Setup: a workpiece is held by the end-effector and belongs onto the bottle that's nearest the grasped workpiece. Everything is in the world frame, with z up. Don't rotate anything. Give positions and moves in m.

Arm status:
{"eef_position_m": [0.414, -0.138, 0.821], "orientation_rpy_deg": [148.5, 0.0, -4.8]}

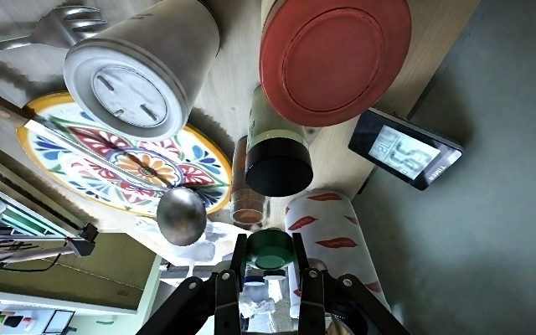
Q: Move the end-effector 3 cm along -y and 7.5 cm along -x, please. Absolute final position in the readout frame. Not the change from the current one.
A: [0.339, -0.168, 0.821]
